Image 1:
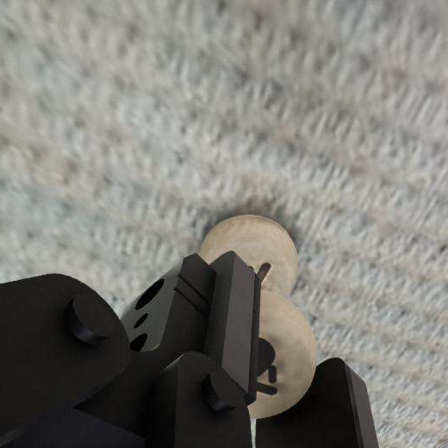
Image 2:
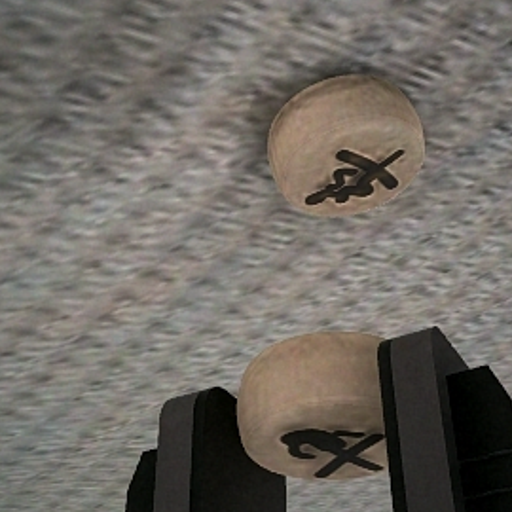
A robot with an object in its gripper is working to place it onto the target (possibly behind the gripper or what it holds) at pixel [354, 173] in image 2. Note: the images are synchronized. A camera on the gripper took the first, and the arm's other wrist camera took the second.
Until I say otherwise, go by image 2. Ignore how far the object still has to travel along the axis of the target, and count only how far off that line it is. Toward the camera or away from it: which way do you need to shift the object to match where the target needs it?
Away

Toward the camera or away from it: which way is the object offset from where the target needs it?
Toward

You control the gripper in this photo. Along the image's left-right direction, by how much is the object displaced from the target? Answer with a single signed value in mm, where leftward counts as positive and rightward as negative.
+11.9 mm

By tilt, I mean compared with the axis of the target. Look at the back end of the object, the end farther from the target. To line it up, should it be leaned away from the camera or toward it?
Away

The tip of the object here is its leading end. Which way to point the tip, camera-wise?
Toward the camera.

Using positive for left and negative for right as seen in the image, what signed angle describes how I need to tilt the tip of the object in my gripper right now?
11°
